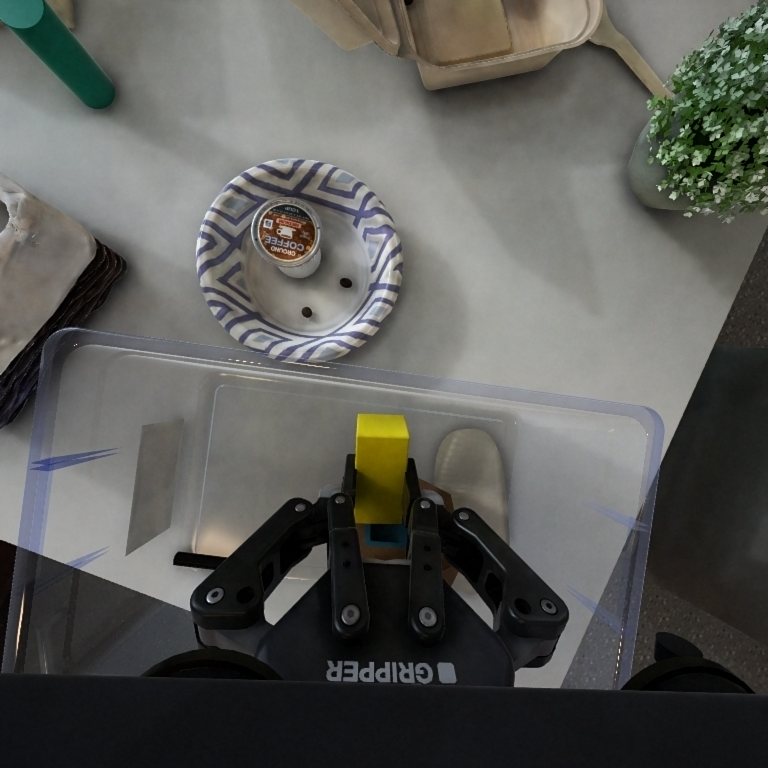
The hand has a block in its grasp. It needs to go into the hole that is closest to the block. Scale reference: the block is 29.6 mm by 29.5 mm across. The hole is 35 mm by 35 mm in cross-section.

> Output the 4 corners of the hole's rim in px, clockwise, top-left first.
(371, 494), (419, 498), (426, 544), (370, 540)
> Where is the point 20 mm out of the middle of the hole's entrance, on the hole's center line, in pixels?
(402, 498)
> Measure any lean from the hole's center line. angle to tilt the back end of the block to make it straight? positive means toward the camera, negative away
+12°
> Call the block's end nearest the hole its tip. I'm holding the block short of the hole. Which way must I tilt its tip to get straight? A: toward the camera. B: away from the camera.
B
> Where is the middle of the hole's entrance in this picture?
(396, 517)
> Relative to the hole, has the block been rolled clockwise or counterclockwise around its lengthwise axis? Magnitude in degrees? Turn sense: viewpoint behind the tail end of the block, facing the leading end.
0°
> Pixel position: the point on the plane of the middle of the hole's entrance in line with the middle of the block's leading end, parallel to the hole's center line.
(375, 515)
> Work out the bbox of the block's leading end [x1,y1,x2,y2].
[352, 492, 401, 525]
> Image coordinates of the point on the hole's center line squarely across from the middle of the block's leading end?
(398, 510)
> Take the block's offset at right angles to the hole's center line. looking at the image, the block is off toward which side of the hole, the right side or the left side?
the left side
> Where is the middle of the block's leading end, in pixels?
(376, 508)
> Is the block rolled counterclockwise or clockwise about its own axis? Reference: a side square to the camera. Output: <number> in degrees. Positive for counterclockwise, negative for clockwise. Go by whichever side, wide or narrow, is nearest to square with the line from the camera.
+4
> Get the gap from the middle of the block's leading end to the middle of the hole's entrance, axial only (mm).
8 mm
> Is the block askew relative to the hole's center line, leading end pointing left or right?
Right
